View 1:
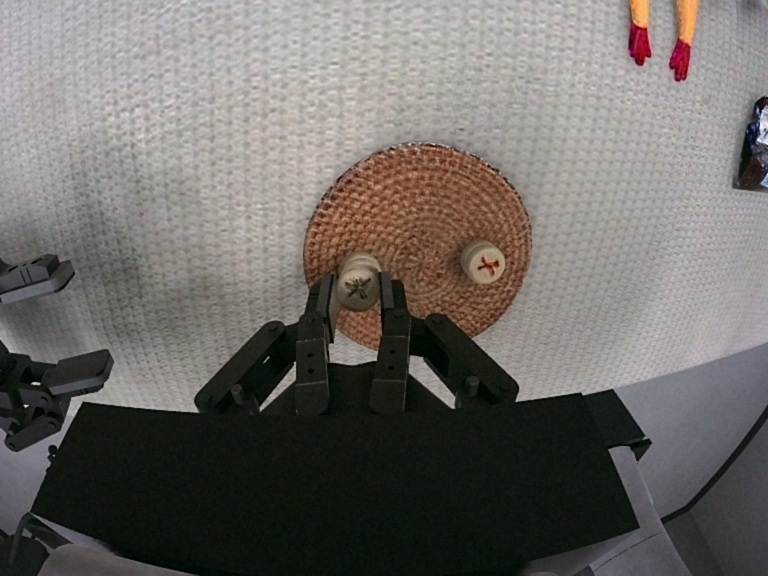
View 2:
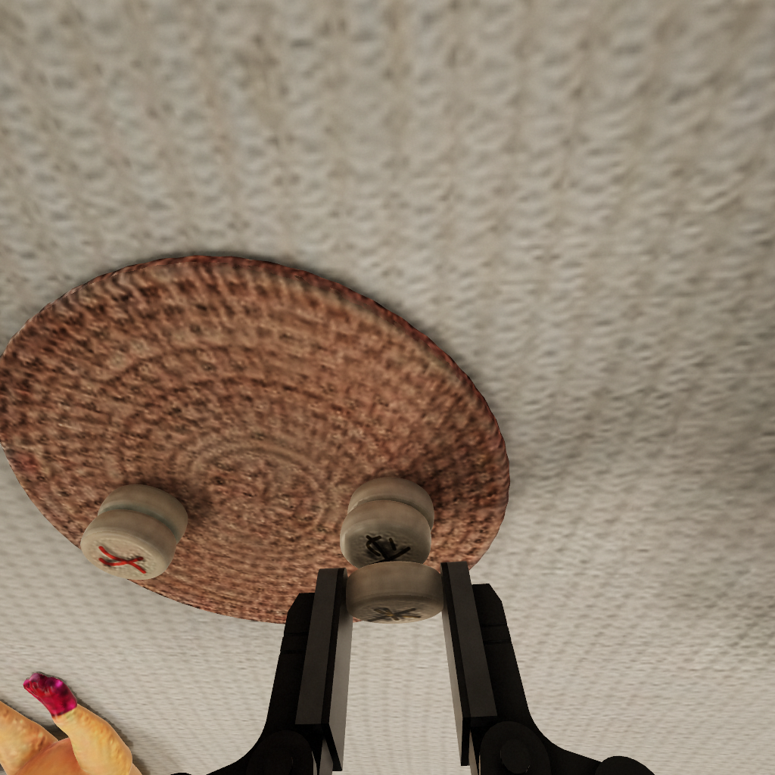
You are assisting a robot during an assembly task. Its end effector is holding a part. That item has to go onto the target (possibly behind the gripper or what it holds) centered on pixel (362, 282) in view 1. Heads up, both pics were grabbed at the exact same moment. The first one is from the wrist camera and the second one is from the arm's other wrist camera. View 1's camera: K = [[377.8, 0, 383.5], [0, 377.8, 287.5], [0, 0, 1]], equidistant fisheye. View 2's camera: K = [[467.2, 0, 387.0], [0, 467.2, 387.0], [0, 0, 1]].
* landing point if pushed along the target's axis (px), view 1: x=357, y=281

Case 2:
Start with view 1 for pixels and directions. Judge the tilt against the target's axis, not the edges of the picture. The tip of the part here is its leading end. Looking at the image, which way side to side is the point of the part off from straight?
Right

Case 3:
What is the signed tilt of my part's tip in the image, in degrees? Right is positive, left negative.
3°
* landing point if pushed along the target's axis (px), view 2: x=395, y=553
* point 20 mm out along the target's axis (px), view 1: x=364, y=299
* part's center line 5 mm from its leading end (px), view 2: x=395, y=596
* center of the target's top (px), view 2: x=384, y=552
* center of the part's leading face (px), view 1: x=358, y=287
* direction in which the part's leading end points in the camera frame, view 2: [-0.02, -0.76, 0.65]
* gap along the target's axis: 7.1 mm
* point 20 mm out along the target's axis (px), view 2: x=380, y=623
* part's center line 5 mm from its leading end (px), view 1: x=357, y=290

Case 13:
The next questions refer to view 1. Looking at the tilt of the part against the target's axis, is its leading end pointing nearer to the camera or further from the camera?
further

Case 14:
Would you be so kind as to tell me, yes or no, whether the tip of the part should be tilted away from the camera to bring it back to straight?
No

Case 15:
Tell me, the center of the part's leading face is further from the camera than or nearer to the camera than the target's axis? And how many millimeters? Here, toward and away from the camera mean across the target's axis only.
0.6 mm nearer
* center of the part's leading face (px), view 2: x=394, y=576

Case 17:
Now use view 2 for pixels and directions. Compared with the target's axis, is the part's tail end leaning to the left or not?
no
